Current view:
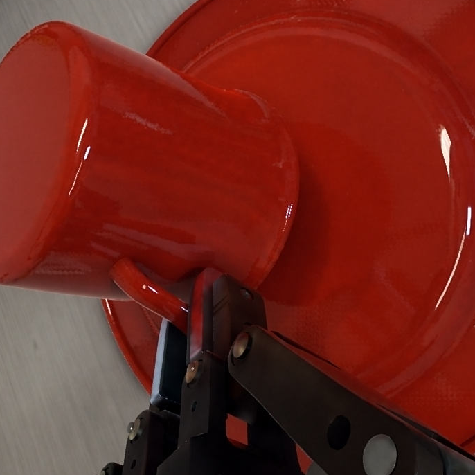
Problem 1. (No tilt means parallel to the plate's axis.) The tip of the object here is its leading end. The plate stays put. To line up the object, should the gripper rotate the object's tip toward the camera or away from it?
Rotate the tip 14.0° away from the camera.
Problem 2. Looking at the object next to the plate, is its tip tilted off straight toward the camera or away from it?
Its tip is tilted off toward the camera.
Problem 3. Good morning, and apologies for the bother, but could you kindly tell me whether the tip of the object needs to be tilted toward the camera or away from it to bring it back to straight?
Away
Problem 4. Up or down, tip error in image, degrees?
Down 5.9°
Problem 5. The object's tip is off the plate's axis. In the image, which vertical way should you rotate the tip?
Up
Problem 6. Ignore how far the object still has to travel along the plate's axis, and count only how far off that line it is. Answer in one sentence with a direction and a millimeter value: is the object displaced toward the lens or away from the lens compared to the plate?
It is displaced 6.3 mm away from the lens.
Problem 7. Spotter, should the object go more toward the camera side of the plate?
Yes
